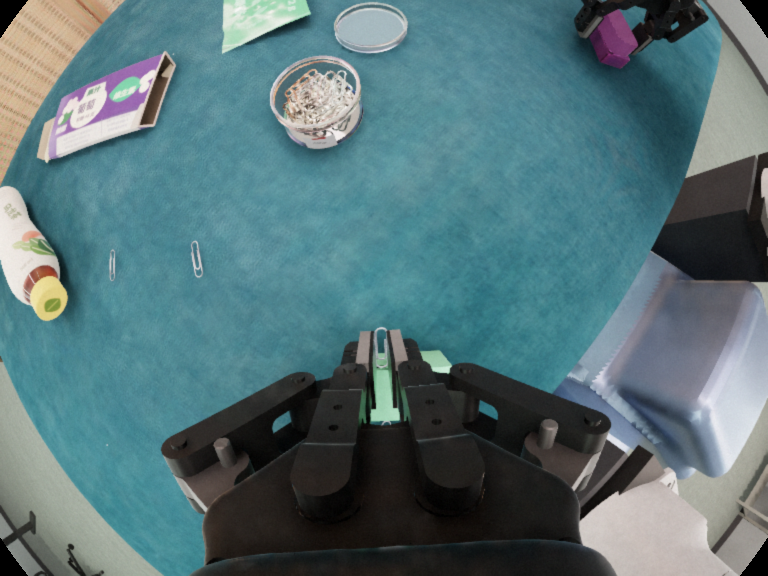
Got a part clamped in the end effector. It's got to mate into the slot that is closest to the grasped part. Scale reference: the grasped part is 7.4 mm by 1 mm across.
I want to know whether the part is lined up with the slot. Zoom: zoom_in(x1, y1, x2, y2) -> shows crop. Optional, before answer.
zoom_in(310, 310, 410, 410)
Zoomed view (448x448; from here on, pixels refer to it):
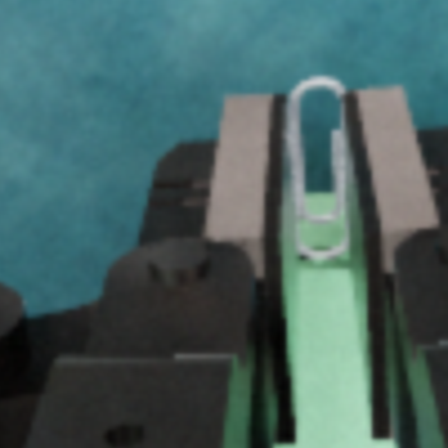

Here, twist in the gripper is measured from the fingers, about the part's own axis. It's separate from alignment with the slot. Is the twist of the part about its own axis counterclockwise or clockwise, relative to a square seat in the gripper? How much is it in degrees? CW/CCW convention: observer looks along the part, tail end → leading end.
Hard to tell from this view: somewhere between 9° clockwise and 25° counterclockwise. A closer look or another angle would help.

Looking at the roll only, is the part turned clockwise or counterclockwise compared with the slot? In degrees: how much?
Unclear from this view: somewhere between 15° clockwise and 19° counterclockwise. A closer look or another angle would help.

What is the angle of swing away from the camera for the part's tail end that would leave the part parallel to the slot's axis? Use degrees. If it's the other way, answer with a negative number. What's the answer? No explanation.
+32

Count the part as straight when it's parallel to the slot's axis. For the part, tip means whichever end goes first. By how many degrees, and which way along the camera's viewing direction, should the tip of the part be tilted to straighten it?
32° toward the camera

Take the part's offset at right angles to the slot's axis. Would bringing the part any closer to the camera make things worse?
Yes

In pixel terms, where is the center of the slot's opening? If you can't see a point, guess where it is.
[337, 253]

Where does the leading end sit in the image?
[323, 257]

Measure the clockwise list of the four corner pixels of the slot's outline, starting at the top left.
[289, 249], [385, 245], [387, 257], [287, 261]

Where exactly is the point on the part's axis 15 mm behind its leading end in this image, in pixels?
[318, 167]

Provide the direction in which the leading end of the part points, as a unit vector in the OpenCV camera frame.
[0.04, 0.84, 0.54]

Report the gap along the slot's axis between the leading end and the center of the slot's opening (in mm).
2

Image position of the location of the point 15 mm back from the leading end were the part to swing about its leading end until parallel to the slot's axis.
[318, 134]

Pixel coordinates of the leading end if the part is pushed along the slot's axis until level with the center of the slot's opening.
[324, 272]
